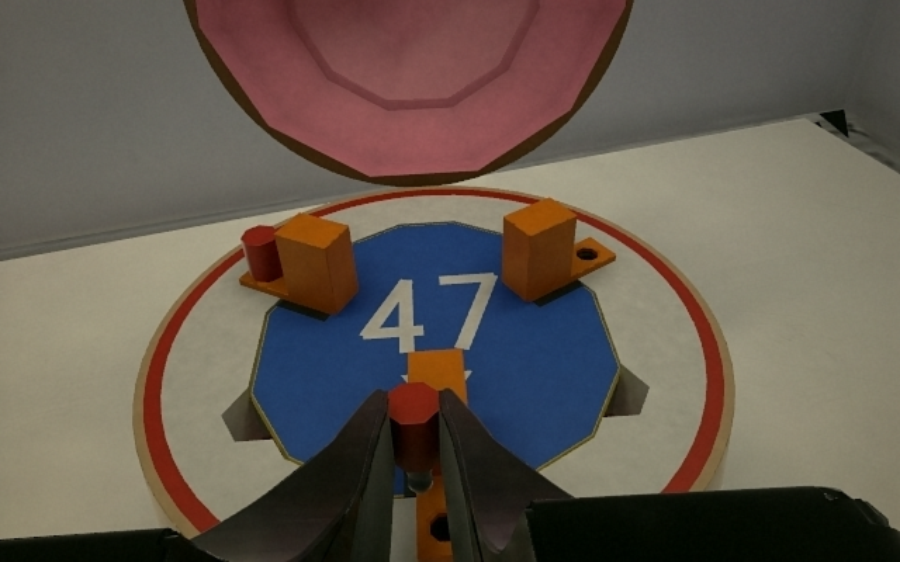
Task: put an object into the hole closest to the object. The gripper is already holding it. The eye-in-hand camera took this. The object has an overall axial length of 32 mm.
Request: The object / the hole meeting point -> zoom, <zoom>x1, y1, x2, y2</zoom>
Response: <zoom>330, 382, 510, 562</zoom>
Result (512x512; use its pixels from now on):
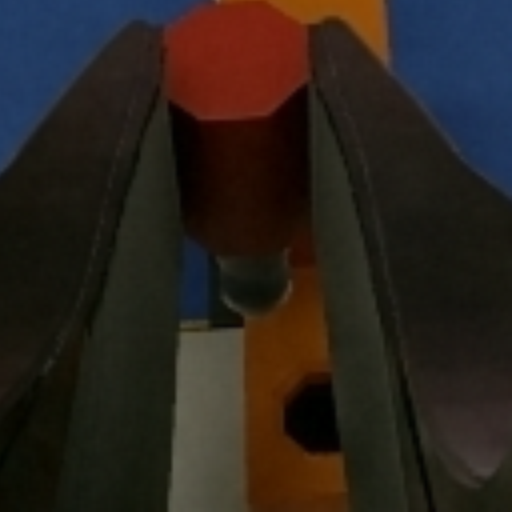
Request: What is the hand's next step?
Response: Move the object 0.50 cm to the right and 0.62 cm nearer to the camera. Then guide it straight in.
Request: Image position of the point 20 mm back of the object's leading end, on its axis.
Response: [242, 156]
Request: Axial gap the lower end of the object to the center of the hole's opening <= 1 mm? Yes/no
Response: no
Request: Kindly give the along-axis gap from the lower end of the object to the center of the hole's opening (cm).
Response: 0.58
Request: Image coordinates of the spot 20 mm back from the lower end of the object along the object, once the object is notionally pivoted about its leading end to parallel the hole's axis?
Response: [244, 161]
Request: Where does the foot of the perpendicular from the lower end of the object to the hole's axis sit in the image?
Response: [323, 369]
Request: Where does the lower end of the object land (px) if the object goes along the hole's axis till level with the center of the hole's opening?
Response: [262, 348]
